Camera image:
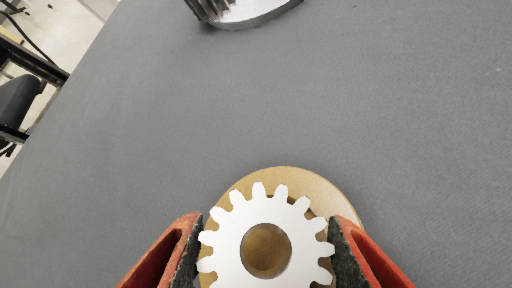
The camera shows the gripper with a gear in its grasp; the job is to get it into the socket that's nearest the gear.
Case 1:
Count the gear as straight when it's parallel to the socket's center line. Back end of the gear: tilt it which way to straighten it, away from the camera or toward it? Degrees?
Away from the camera, 26°
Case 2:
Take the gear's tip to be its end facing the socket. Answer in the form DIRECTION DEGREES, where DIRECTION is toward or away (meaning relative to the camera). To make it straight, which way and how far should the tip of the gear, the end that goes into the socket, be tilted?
toward 26
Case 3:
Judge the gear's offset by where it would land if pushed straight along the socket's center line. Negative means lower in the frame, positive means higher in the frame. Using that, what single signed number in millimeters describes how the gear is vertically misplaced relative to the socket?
-1 mm
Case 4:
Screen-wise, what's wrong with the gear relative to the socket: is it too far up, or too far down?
It's too far down on the screen.
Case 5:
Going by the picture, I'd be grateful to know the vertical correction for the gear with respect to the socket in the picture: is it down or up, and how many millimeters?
Up, 1 mm
